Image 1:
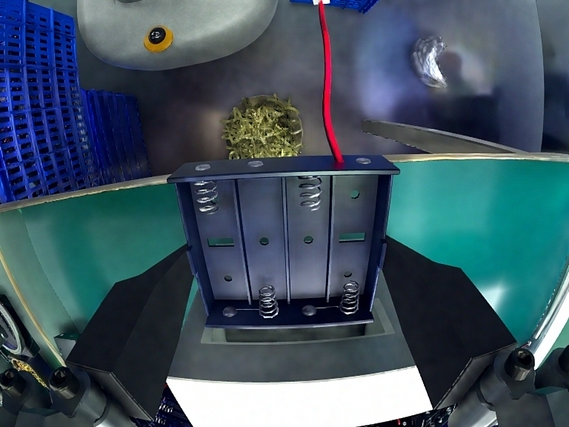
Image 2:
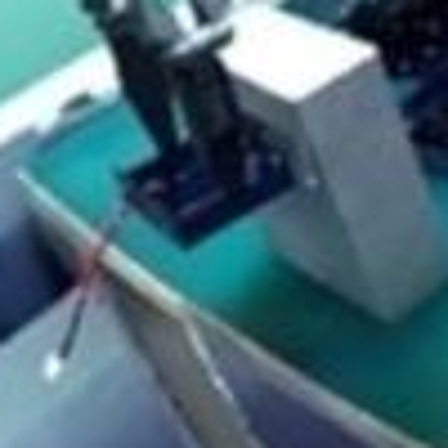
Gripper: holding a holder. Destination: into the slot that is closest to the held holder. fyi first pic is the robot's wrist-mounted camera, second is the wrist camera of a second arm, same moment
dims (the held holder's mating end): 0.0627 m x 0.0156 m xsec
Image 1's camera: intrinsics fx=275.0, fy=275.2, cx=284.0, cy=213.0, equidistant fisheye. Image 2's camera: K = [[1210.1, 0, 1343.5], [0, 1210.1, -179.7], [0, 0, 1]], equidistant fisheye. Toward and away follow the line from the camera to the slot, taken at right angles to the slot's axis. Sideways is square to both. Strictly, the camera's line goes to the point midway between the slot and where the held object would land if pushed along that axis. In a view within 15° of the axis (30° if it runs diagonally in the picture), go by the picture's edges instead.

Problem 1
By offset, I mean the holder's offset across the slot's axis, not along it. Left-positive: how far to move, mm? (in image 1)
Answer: -3.3 mm

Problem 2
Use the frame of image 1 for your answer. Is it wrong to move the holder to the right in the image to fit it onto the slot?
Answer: No

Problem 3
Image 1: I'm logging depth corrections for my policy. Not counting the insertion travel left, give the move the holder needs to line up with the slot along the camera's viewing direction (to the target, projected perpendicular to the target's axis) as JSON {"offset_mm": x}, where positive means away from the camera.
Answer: {"offset_mm": 2.3}

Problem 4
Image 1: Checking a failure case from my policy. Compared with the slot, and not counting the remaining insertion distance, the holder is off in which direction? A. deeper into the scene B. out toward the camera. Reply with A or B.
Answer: B

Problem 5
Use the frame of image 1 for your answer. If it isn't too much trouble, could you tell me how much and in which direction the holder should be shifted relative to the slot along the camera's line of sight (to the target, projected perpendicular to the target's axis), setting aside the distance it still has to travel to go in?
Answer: 2.3 mm away from the camera

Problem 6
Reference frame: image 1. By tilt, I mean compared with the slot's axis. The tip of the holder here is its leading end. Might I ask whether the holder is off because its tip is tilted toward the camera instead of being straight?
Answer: No
